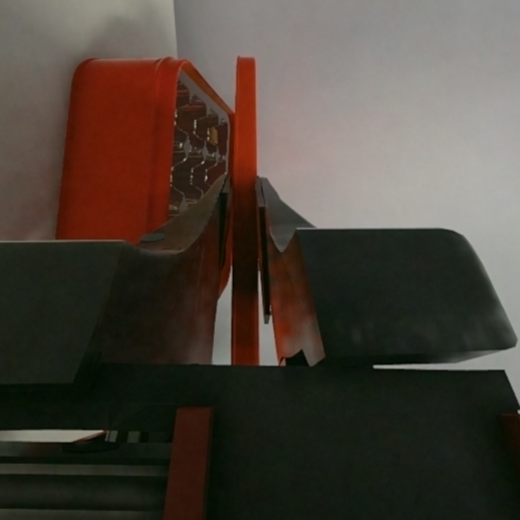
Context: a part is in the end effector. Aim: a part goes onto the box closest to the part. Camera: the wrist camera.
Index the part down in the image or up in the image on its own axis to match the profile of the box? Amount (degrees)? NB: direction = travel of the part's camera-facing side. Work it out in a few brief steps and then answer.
Across its leading end, its midline runs from (240, 358) to (242, 112)
Matched to the box, that would run from (242, 340) to (241, 99)
So it's rolled about 18° up in the image
Answer: 18° down
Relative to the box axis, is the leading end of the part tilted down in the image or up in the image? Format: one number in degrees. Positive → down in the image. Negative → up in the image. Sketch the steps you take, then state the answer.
Leading end at (241, 215)
10 mm back along its center line: (254, 215)
If it were straight, that would be at (254, 216)
The difference has a component of 0.8 px up in the image
At about 1.29 px/mm, that's 0.8 / 1.29 = 0.6 mm
Its back end leans asin(0.6 / 10) = 3° that way, so its leading end points down in the image
Answer: +3
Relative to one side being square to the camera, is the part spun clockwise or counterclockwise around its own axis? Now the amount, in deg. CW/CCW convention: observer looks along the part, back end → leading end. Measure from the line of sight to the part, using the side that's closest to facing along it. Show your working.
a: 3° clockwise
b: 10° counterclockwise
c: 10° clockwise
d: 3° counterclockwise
Across its leading end, its midline runs from (240, 358) to (242, 112)
Square to the camera, that would run from (241, 349) to (241, 104)
So it's rolled about 10° clockwise
Answer: c
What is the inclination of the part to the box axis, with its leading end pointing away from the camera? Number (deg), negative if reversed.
-7
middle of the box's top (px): (213, 203)
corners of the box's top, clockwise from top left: (177, 45), (238, 116), (231, 279), (151, 421)
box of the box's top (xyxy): [151, 45, 238, 421]
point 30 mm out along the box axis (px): (250, 205)
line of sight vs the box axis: 75°
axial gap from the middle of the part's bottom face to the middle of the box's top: 23.7 mm
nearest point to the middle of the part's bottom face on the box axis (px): (242, 205)
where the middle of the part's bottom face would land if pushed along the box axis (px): (212, 213)
